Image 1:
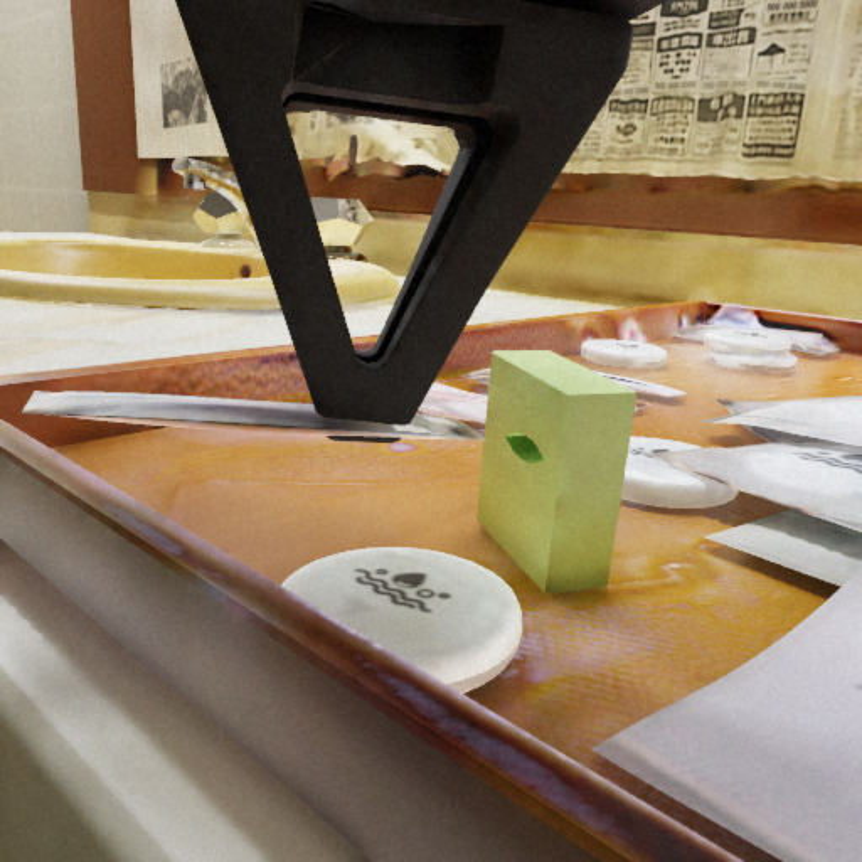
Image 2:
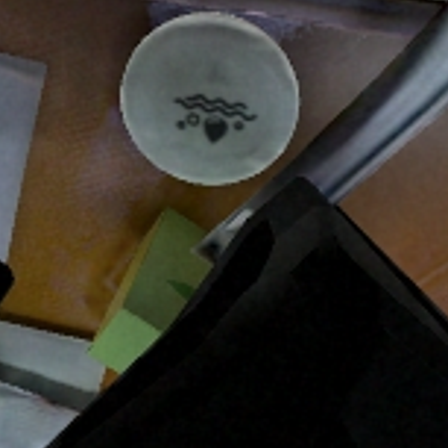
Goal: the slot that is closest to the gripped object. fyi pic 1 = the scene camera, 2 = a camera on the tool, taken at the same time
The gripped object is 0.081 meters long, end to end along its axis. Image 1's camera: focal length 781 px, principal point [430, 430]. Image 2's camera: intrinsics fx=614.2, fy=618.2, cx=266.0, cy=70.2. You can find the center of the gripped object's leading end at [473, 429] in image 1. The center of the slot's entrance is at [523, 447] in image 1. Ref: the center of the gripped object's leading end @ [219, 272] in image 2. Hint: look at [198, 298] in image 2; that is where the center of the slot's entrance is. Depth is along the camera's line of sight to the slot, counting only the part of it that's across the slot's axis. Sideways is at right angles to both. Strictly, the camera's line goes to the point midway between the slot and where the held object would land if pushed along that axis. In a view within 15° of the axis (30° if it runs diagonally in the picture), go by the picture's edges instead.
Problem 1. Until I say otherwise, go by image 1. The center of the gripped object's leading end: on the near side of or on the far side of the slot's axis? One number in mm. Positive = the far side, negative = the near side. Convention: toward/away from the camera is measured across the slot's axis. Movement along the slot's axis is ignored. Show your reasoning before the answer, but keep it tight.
Image 1: leading end at [473, 429], slot at [523, 447]
Image 2: leading end at [219, 272], slot at [198, 298]
Let g be the gap along the axis, d the offset away from image 1's camera, and s the offset downward in image 1
s ≈ -4.3 mm
In image 1 it looks 9.6 mm out along the axis: 0.89 g + 0.45 d + 0.01 s = 9.6
In image 2 it looks 0.0 mm across the axis (right is positive): 0.82 d - 0.58 s = 0.0
Solving: g = 12.4 mm, d = -3.0 mm
Final answer: -3.0
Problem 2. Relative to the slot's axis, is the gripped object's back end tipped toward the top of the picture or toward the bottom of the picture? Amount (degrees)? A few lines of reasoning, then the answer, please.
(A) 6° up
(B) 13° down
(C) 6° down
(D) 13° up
Leading end at [473, 429]
50 mm back along its center line: [212, 413]
If it were straight, that would be at [212, 442]
The difference has a component of 30.0 px toward the top of the picture
At about 5.59 px/mm, that's 30.0 / 5.59 = 5.4 mm
Its back end leans asin(5.4 / 50) = 6° that way, so its leading end points toward the bottom of the picture
Final answer: A
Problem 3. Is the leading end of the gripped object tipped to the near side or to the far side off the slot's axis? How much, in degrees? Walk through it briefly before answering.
If it were straight, the gripped object would be seen about 67° from end-on
It's seen about 72° from end-on
Its back end leans 72 - 67 = 5° to the far side, so its leading end points to the near side
Final answer: 5° to the near side
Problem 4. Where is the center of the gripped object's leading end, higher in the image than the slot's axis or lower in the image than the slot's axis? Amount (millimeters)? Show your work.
Leading end at [473, 429], slot at [523, 447]
Gap along the axis ≈ 12.2 mm
Pushed straight in, it lands at [529, 426]
Its miss has a component of 20.9 px toward the top of the picture
Scale that way ≈ 4.87 px/mm
Offset = 20.9 / 4.87 = 4.3 mm
Final answer: 4.3 mm higher
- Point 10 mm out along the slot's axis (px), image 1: [479, 450]
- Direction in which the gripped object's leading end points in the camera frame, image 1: [0.96, 0.06, 0.26]
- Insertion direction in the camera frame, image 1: [0.94, -0.05, 0.34]
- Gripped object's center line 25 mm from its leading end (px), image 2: [295, 201]
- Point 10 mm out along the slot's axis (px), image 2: [222, 268]
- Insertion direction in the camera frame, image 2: [-0.57, 0.77, 0.28]
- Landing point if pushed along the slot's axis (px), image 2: [189, 309]
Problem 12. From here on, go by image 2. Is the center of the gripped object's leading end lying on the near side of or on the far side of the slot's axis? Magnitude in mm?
5.2 mm to the near side
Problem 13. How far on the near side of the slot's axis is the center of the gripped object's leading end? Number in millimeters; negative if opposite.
5.2
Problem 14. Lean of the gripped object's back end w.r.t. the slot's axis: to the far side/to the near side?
Near side
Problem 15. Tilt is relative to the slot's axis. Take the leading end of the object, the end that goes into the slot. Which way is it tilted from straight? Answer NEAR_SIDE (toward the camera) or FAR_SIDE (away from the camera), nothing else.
FAR_SIDE
